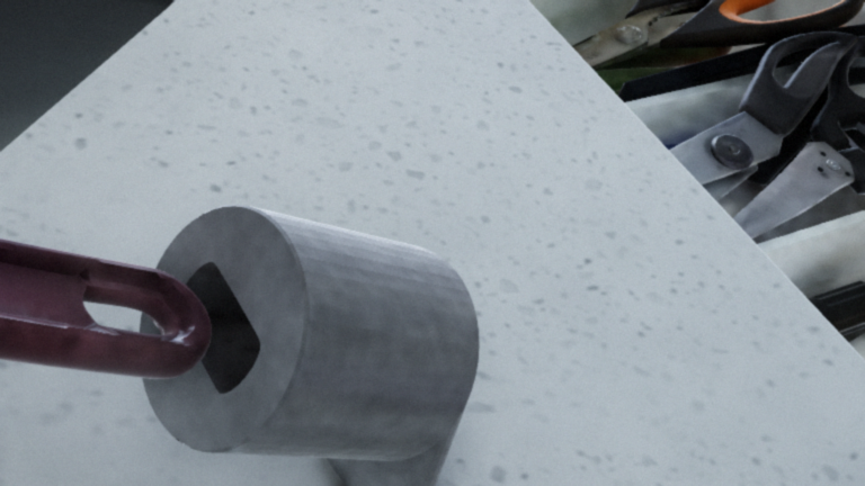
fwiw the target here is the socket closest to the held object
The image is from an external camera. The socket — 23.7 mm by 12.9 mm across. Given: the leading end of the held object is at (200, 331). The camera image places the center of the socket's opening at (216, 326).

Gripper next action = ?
Roll the held object 10° anticlockwise, as seen from its back end. Then slide it straight in.

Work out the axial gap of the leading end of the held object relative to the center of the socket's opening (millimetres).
2.3

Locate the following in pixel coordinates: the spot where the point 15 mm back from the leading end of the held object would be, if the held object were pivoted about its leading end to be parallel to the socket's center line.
(129, 321)

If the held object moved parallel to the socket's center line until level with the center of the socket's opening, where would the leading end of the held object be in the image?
(210, 332)
